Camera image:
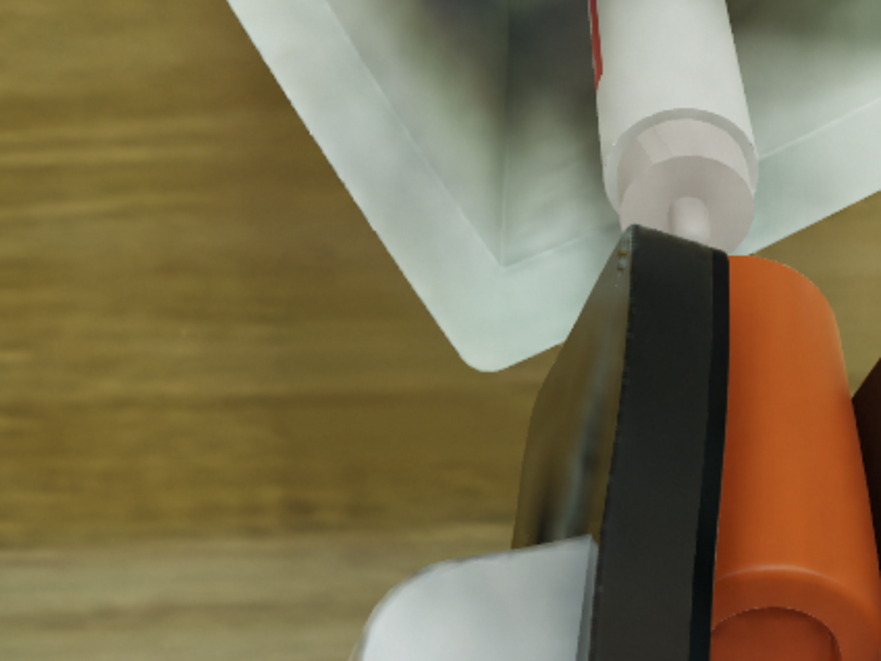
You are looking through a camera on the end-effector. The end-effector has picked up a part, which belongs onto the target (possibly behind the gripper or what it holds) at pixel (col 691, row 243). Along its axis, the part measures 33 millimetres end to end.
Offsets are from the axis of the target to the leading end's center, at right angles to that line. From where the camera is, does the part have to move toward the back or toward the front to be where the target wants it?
back

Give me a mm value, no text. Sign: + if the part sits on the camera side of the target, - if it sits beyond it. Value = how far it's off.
3.0

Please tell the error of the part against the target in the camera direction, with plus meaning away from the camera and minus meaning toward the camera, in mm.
-3.0 mm

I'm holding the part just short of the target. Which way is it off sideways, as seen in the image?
Right.

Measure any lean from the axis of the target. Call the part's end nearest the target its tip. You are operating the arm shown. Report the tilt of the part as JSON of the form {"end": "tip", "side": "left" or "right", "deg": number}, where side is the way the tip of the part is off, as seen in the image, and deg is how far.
{"end": "tip", "side": "right", "deg": 2}

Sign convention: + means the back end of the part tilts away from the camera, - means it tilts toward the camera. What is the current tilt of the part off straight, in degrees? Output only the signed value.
+6
